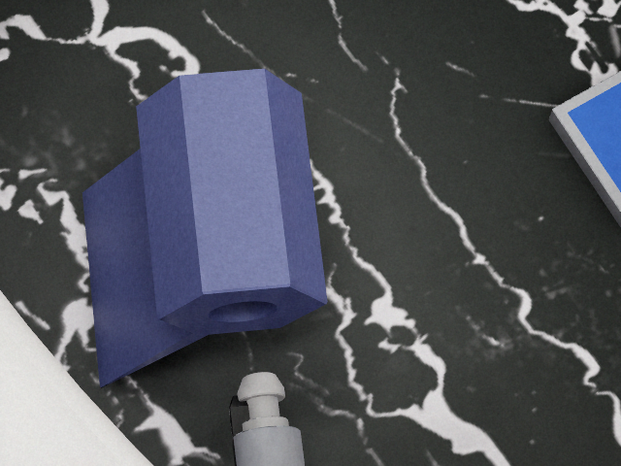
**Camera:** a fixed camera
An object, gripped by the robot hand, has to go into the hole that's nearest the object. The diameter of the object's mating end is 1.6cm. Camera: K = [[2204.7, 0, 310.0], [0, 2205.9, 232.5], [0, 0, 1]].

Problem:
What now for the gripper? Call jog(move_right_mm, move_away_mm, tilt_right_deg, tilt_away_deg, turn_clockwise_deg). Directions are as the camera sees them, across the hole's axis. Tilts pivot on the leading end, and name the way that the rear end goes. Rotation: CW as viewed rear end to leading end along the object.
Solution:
jog(-2.0, 6.6, 0, 1, 0)
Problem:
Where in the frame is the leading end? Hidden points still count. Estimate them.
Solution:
(258, 376)
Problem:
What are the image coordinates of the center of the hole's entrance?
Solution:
(242, 311)
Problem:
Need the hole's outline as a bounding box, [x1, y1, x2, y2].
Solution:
[208, 301, 277, 322]
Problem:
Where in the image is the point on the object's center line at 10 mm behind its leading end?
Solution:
(263, 417)
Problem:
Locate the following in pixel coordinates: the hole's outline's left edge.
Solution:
(208, 315)
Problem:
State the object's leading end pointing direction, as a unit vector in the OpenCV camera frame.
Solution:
[-0.12, -0.94, 0.32]
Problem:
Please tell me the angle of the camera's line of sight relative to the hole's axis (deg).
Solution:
74°
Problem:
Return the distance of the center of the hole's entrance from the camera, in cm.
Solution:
52.6 cm
